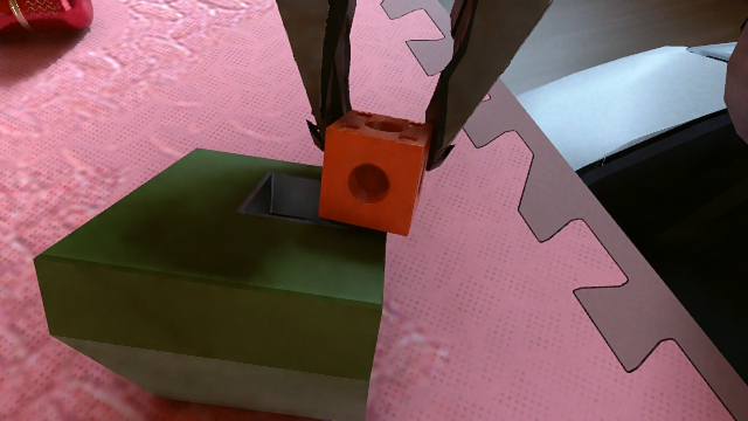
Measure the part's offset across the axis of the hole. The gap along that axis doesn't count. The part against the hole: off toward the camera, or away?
toward the camera

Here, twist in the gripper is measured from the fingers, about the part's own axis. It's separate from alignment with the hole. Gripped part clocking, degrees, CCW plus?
-10°

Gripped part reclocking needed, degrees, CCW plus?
+10°

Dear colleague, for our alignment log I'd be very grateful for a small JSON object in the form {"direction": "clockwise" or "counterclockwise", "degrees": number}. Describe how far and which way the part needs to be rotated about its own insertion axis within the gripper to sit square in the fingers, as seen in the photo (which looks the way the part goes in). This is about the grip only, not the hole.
{"direction": "counterclockwise", "degrees": 10}

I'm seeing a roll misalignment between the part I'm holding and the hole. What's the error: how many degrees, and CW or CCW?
9° CW

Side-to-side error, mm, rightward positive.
16 mm
